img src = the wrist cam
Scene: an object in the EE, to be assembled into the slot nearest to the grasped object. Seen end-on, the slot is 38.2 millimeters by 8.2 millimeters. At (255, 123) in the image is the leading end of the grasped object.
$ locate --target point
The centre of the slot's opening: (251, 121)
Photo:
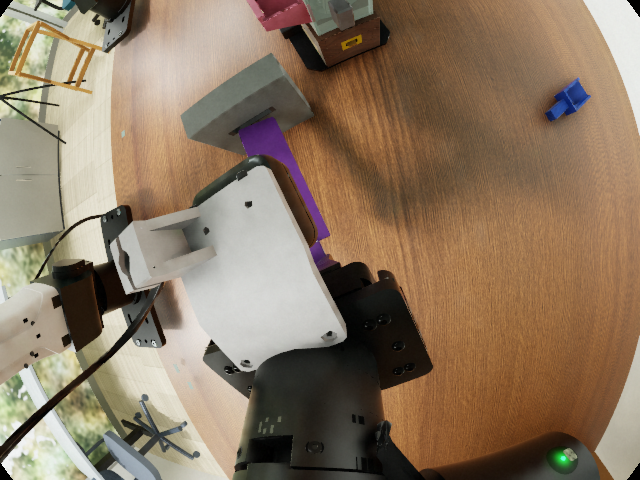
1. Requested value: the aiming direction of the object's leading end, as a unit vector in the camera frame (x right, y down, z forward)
[-0.42, -0.90, 0.08]
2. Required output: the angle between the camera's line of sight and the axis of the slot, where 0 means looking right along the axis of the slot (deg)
63
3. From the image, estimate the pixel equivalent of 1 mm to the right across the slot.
1.2
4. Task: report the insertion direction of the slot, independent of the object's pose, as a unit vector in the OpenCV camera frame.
[-0.42, -0.91, -0.04]
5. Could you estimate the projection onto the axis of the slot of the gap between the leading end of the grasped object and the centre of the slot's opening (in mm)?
3.5
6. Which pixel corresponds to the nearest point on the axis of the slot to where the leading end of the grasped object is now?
(253, 124)
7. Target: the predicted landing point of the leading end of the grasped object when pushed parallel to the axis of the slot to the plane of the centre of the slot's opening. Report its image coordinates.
(254, 120)
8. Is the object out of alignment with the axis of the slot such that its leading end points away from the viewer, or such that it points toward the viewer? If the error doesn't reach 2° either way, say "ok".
Away
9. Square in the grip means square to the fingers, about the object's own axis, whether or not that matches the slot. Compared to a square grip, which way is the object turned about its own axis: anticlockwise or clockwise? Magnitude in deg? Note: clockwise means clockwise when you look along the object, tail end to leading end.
20° clockwise
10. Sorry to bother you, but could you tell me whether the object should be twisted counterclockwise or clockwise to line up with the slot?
Counterclockwise
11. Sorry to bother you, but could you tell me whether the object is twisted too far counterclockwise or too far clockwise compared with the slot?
Clockwise
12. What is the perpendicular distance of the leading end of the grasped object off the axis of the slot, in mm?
2.4
